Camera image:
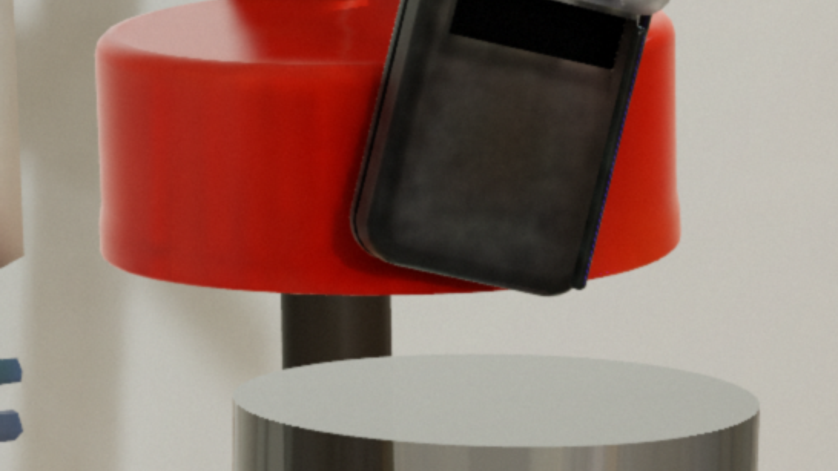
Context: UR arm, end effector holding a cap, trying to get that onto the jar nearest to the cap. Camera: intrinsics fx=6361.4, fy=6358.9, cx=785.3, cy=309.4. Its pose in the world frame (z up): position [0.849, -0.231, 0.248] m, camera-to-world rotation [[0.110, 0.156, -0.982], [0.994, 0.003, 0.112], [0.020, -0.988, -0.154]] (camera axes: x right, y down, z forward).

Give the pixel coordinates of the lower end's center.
(393, 250)

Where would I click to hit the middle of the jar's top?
(497, 396)

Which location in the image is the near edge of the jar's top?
(498, 443)

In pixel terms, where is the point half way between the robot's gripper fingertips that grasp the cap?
(361, 260)

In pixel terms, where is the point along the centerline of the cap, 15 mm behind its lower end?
(386, 96)

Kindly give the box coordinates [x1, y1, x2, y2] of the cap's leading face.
[101, 199, 680, 305]

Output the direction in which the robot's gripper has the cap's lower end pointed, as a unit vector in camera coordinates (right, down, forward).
[0.03, 0.98, 0.19]

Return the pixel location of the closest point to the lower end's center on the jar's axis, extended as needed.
(498, 260)

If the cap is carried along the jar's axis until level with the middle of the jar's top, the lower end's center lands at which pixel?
(391, 385)

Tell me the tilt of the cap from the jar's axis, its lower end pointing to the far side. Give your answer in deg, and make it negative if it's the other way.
2

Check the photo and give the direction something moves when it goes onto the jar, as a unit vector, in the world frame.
[0.00, 0.00, -1.00]

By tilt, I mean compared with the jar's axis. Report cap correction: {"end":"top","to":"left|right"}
{"end":"top","to":"right"}

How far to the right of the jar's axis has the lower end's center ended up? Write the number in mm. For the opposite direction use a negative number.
-10.1

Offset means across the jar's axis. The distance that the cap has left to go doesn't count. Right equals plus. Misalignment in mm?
-10.1 mm

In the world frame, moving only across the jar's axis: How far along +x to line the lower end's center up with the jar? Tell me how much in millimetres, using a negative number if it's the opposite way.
6.4

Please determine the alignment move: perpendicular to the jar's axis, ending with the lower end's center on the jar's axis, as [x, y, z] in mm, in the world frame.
[6.4, 9.7, 0.0]

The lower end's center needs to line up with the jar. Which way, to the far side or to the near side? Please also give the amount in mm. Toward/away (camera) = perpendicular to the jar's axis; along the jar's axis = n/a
near side, 5.8 mm

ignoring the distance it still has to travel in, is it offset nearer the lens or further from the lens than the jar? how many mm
further from the lens, 5.8 mm

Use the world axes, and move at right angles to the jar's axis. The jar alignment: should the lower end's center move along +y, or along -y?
+y
